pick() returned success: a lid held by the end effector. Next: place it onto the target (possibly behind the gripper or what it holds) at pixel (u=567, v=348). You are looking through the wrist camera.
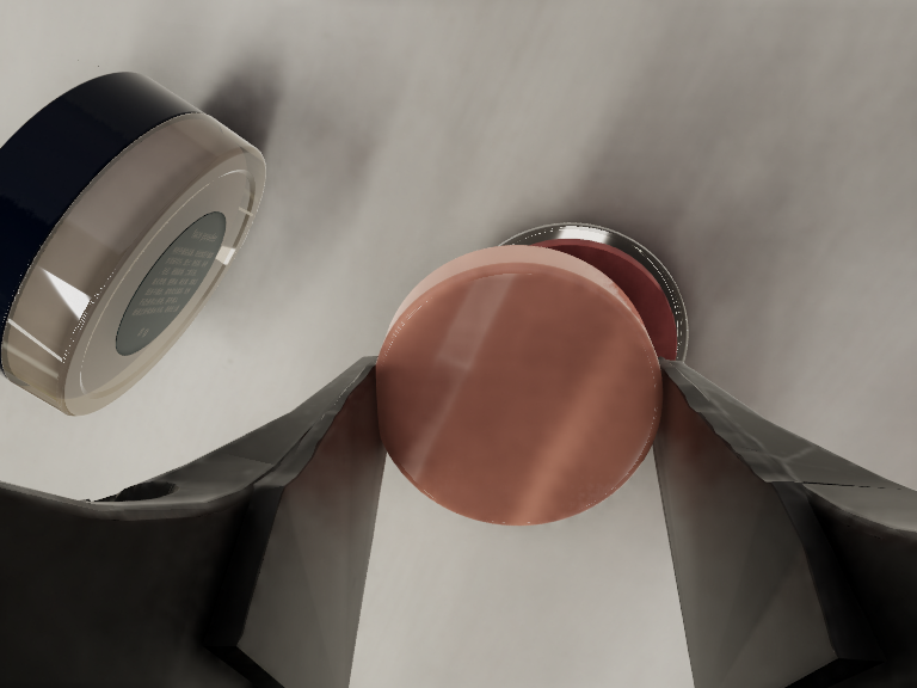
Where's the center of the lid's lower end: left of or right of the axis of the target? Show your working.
Leading end at (515, 377), target at (567, 348)
Gap along the axis ≈ 17.4 mm
Pushed straight on, it lands at (520, 346)
Its miss has a component of 46.9 px left
Scale that way ≈ 4.43 px/mm
Offset = 46.9 / 4.43 = 10.6 mm
Final answer: left

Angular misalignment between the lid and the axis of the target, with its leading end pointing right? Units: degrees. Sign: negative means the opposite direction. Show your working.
Leading end at (515, 377)
10 mm back along its center line: (515, 398)
If it were straight, that would be at (511, 398)
The difference has a component of 3.7 px right
At about 5.17 px/mm, that's 3.7 / 5.17 = 0.7 mm
Its rear end leans asin(0.7 / 10) = 4° that way, so its leading end points left
Final answer: -4

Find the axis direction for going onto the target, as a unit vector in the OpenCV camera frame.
[0.14, -0.37, 0.92]

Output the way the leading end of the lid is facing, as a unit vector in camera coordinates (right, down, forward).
[0.07, -0.36, 0.93]

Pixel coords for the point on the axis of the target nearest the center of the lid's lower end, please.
(567, 380)
